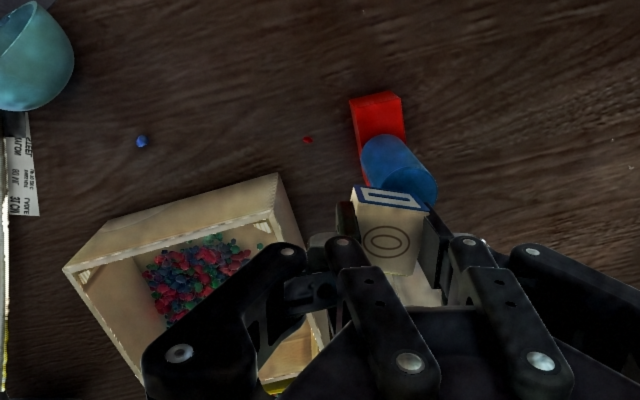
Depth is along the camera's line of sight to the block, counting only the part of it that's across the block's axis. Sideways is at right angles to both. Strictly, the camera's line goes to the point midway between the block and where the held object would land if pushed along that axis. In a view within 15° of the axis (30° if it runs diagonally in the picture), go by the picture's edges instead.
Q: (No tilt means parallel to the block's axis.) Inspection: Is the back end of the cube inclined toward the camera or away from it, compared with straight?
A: The back end is inclined 7° toward the camera.
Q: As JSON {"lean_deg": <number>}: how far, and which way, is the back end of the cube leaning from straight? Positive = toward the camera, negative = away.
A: {"lean_deg": 7}
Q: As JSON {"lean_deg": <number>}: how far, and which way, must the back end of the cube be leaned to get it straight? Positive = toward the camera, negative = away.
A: {"lean_deg": -7}
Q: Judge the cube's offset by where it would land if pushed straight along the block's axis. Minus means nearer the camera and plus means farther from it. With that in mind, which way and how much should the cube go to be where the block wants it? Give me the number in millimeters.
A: -1.0 mm
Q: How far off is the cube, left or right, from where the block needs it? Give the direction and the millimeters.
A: 18.1 mm left
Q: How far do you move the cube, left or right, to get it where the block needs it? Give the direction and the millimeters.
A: 18.1 mm right
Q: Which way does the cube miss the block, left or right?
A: left
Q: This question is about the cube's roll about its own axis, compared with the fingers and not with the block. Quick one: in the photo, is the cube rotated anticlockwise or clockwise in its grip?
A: It's rotated clockwise in its grip.
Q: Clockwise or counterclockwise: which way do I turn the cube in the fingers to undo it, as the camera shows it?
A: counterclockwise
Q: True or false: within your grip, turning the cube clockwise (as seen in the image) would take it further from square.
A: True
